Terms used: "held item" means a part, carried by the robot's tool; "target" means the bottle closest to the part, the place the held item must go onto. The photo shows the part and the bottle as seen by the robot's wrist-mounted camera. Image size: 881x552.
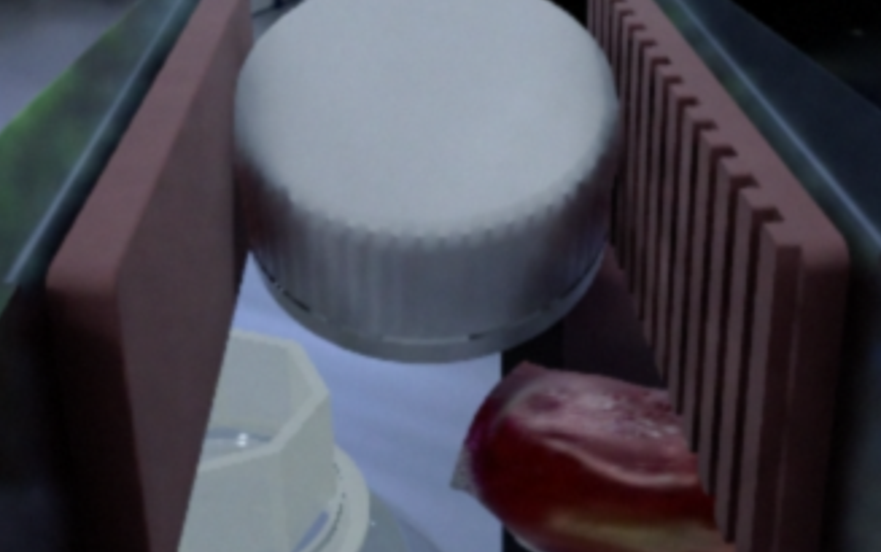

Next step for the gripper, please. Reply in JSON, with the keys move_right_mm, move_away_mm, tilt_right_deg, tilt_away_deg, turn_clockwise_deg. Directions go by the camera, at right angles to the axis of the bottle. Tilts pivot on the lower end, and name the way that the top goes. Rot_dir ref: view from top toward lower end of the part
{"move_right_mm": -21.7, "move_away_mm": 4.5, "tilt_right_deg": 2, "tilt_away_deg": 23, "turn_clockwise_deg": 0}
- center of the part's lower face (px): (427, 214)
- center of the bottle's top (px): (193, 395)
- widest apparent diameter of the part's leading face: 360 px
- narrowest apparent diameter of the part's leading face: 272 px
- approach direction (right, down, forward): [0.03, 0.91, 0.41]
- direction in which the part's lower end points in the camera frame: [0.02, 0.67, 0.74]
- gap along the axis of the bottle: 18.7 mm
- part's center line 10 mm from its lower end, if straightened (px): (423, 104)
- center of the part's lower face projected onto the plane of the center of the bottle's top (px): (432, 400)
